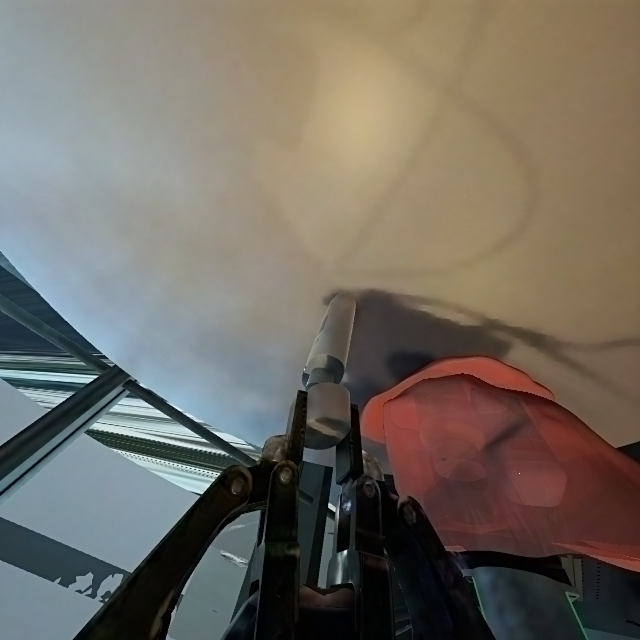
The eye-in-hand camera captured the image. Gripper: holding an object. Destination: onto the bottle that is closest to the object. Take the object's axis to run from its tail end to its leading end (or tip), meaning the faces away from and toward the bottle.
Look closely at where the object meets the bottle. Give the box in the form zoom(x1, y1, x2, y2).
zoom(270, 350, 380, 460)
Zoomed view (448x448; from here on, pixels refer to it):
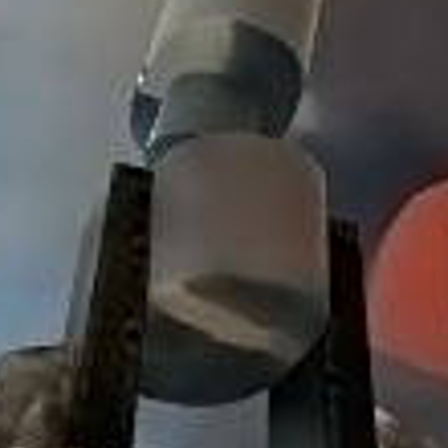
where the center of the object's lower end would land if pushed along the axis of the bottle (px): [228, 166]
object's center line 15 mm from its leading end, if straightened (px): [194, 301]

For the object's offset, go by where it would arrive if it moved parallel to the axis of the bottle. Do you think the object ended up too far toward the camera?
Yes

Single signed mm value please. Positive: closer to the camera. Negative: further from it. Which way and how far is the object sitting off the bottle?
3
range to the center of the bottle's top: 15.4 cm
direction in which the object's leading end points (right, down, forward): [0.07, -0.64, 0.77]

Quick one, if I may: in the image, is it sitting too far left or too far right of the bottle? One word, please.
right

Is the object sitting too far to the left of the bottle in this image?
No
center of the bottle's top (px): [195, 169]

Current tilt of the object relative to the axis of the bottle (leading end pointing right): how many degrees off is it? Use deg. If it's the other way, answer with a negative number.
-9.8

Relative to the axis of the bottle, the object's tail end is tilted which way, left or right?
right

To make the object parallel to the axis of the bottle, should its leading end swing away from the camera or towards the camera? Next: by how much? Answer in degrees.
4.8° away

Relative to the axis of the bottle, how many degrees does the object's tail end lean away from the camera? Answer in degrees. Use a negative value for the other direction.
4.8
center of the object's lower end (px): [216, 212]
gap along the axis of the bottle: 9 mm
